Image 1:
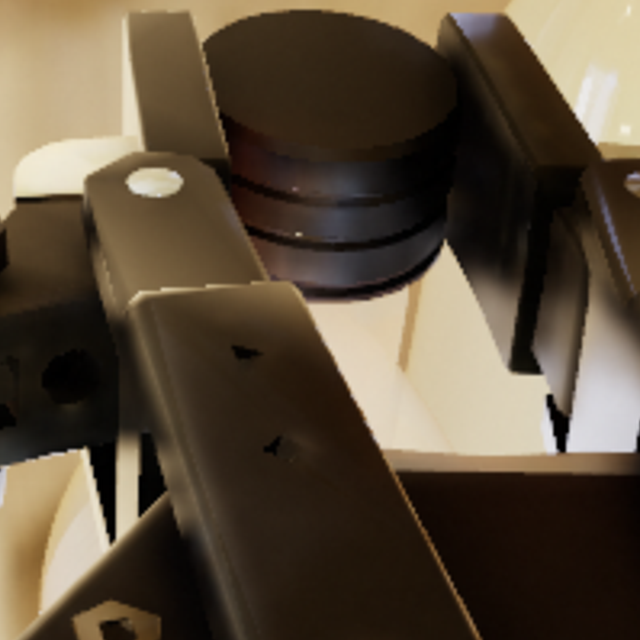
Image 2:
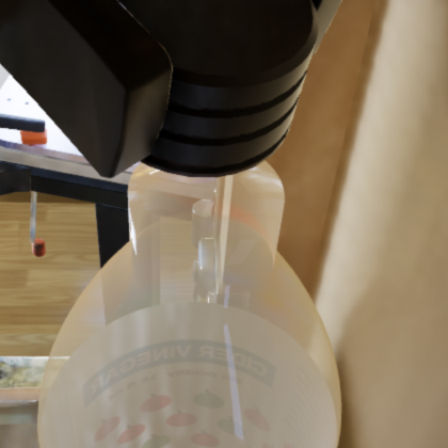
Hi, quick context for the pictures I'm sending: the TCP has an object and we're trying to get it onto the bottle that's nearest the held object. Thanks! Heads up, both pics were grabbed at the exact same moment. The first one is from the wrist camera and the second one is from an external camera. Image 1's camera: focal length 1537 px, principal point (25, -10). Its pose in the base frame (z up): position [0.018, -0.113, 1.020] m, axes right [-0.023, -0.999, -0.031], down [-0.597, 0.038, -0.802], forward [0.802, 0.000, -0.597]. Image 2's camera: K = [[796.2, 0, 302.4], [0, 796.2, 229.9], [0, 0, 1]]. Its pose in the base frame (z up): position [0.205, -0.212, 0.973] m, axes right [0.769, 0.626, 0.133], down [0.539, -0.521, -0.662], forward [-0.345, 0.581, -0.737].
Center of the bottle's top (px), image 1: (302, 277)
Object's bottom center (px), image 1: (309, 217)
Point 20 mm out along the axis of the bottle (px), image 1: (316, 154)
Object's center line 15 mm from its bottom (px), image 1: (320, 104)
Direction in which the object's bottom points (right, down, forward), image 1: [0.00, 0.88, 0.48]
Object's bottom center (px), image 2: (193, 100)
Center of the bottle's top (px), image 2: (207, 191)
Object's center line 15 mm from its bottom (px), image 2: (206, 22)
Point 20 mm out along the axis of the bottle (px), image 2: (213, 93)
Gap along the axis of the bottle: 15.1 mm
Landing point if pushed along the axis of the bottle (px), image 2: (190, 172)
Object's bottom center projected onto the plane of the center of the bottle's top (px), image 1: (298, 309)

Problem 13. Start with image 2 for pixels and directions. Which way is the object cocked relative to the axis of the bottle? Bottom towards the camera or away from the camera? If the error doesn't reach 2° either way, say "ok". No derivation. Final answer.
Away

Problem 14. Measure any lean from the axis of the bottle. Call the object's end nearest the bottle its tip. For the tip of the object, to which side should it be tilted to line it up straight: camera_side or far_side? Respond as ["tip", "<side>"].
["tip", "camera_side"]

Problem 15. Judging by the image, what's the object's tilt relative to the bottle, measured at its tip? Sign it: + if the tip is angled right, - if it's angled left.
-5°

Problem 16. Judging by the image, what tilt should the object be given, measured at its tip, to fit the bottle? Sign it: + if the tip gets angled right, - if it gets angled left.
5°

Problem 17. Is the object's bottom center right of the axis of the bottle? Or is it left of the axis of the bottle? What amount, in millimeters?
Left, 2.8 mm

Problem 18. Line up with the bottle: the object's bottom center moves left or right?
Right

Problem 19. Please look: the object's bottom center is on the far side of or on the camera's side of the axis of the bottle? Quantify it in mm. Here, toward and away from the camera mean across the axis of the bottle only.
Far side, 4.2 mm

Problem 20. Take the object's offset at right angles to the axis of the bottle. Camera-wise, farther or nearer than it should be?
Farther

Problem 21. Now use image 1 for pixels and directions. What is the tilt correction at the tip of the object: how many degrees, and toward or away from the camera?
8° away from the camera

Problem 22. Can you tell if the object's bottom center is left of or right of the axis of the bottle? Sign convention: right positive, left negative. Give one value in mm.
0.0
